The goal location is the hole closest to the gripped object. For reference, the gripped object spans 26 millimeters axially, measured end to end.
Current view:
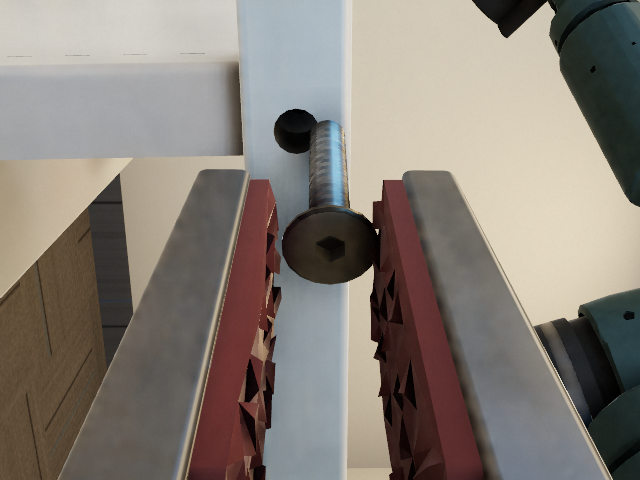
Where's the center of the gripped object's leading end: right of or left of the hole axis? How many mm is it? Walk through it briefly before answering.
Leading end at (327, 133), hole at (296, 131)
Gap along the axis ≈ 2.6 mm
Pushed straight in, it lands at (326, 129)
Its miss has a component of 30.2 px right
Scale that way ≈ 7.15 px/mm
Offset = 30.2 / 7.15 = 4.2 mm
=> 4.2 mm right
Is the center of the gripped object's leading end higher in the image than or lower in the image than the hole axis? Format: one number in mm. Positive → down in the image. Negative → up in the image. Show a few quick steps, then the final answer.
Leading end at (327, 133), hole at (296, 131)
Gap along the axis ≈ 2.6 mm
Pushed straight in, it lands at (326, 129)
Its miss has a component of 2.2 px up in the image
Scale that way ≈ 7.04 px/mm
Offset = 2.2 / 7.04 = 0.3 mm
=> -0.3
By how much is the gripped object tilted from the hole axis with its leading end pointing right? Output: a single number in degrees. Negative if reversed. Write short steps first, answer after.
Leading end at (327, 133)
20 mm back along its center line: (329, 217)
If it were straight, that would be at (333, 179)
The difference has a component of 3.2 px left
At about 9.02 px/mm, that's 3.2 / 9.02 = 0.4 mm
Its tail end leans asin(0.4 / 20) = 1° that way, so its leading end points right
=> 1
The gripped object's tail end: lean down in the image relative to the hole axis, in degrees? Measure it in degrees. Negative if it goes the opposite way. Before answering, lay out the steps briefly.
Leading end at (327, 133)
20 mm back along its center line: (329, 217)
If it were straight, that would be at (333, 179)
The difference has a component of 40.5 px down in the image
At about 8.52 px/mm, that's 40.5 / 8.52 = 4.8 mm
Its tail end leans asin(4.8 / 20) = 14° that way, so its leading end points up in the image
=> 14
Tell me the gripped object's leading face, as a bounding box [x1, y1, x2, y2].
[309, 117, 344, 149]
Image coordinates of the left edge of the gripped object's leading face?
(309, 133)
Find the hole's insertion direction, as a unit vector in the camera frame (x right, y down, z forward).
[-0.02, -0.39, 0.92]
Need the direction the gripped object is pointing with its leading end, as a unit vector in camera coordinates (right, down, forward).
[0.00, -0.60, 0.80]
